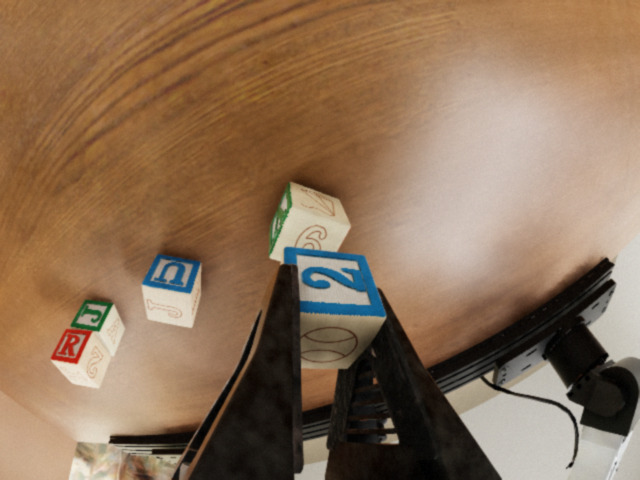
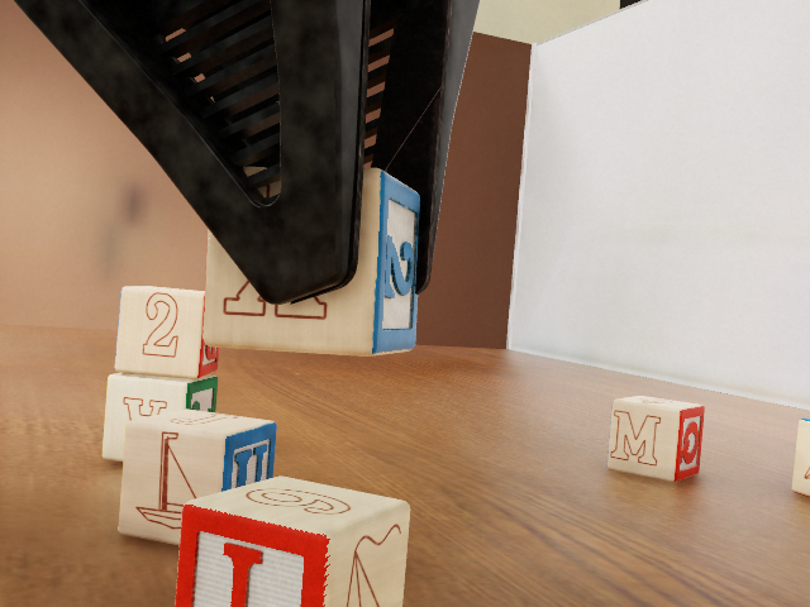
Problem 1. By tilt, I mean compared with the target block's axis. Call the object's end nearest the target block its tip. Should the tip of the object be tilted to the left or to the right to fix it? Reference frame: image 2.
The tip should be tilted to the left.
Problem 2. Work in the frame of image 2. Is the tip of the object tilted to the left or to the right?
The tip is tilted to the right.
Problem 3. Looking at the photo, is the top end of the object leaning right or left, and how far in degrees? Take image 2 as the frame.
Left, 2°
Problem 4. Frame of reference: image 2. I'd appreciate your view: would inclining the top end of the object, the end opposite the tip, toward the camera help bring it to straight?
Yes
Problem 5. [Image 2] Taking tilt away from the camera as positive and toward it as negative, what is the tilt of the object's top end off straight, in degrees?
+2°
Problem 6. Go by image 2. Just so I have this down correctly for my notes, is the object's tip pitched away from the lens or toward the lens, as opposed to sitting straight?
Toward
